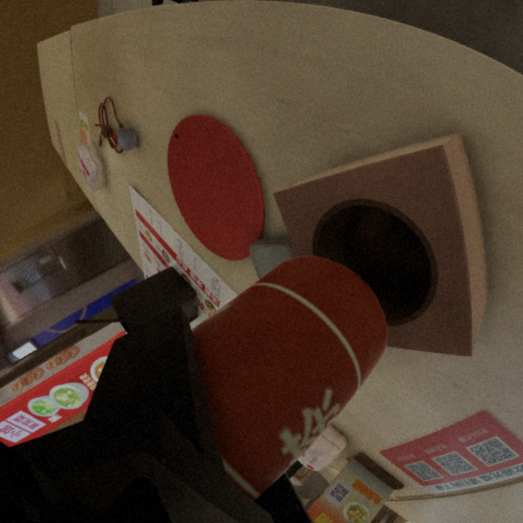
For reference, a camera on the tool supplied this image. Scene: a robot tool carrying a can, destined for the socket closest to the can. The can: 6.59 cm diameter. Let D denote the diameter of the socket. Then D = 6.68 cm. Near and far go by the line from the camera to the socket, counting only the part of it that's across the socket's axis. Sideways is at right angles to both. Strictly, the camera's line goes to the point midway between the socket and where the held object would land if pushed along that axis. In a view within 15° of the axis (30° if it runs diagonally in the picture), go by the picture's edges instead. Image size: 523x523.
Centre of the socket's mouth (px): (369, 268)
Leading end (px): (337, 304)
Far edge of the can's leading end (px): (317, 324)
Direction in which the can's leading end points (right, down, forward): [0.72, -0.48, 0.51]
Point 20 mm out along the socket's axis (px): (350, 288)
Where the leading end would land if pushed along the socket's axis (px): (359, 281)
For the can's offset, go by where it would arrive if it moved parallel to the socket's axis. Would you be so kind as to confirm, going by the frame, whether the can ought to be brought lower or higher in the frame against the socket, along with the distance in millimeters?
Higher, 1.0 mm
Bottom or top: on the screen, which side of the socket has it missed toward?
bottom
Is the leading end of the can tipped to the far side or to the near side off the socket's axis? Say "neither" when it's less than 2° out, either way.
Near side
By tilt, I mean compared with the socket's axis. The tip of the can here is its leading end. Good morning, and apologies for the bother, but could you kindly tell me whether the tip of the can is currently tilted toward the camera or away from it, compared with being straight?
Toward
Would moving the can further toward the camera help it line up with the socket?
Yes
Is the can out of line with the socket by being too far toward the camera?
No
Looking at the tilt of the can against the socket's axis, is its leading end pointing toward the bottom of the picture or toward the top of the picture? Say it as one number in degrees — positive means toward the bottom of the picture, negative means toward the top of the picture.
-1
